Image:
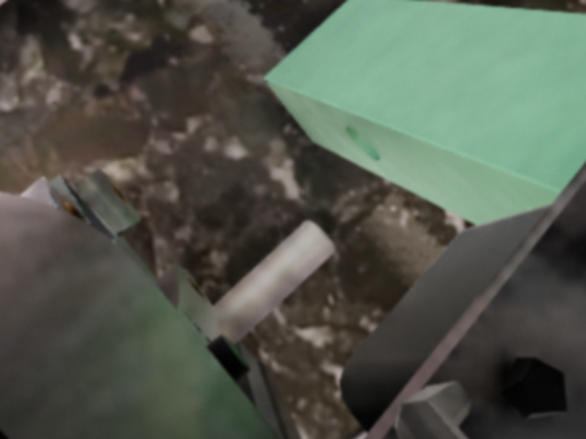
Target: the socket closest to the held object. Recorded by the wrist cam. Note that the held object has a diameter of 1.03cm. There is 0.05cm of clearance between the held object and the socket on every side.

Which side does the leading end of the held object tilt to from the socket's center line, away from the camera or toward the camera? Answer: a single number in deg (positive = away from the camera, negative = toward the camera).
+2
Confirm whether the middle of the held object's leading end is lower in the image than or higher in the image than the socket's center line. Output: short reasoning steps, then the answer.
Leading end at (322, 233), socket at (362, 143)
Gap along the axis ≈ 21.0 mm
Pushed straight in, it lands at (382, 176)
Its miss has a component of 37.5 px down in the image
Scale that way ≈ 4.14 px/mm
Offset = 37.5 / 4.14 = 9.1 mm
Answer: Lower
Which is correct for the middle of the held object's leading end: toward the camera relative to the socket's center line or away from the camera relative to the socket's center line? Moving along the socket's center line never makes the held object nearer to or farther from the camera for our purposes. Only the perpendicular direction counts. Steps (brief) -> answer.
Leading end at (322, 233), socket at (362, 143)
Gap along the axis ≈ 21.0 mm
Pushed straight in, it lands at (382, 176)
Its miss has a component of 8.9 px away from the camera
Scale that way ≈ 0.93 px/mm
Offset = 8.9 / 0.93 = 9.6 mm
Answer: Away
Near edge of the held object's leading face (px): (325, 232)
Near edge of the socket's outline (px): (366, 139)
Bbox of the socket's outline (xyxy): [345, 126, 380, 160]
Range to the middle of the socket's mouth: 17.7 cm
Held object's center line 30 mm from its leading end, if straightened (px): (234, 318)
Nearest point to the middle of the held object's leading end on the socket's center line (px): (299, 203)
